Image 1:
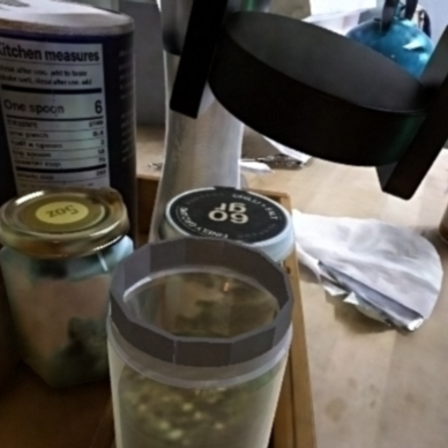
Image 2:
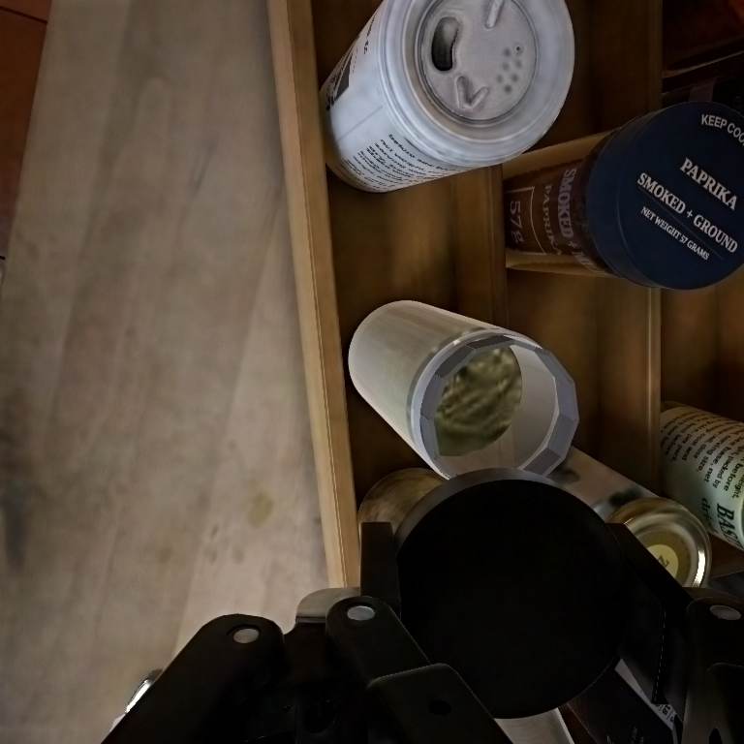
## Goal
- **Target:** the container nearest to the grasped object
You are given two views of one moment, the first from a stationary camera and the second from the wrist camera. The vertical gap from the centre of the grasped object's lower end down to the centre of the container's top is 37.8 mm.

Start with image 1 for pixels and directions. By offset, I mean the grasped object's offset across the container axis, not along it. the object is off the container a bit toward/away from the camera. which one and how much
away, 24.5 mm
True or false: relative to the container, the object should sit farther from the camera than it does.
False
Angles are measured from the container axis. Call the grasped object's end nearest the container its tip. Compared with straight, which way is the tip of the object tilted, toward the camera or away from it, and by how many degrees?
Away from the camera, 8.2°
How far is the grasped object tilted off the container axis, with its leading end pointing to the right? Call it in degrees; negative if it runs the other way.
-10.4
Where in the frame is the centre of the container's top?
(205, 281)
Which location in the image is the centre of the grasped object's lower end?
(309, 108)
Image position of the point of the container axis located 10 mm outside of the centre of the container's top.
(207, 246)
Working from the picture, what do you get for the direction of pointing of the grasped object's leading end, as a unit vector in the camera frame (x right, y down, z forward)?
[-0.29, 0.69, 0.66]
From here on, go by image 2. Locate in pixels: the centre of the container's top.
(505, 420)
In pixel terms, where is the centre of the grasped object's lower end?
(496, 579)
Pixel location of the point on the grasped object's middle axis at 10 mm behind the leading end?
(507, 597)
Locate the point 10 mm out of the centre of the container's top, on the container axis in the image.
(521, 430)
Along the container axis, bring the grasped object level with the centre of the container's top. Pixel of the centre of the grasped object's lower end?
(441, 513)
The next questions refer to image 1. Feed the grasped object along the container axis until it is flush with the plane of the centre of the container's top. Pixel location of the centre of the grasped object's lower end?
(283, 242)
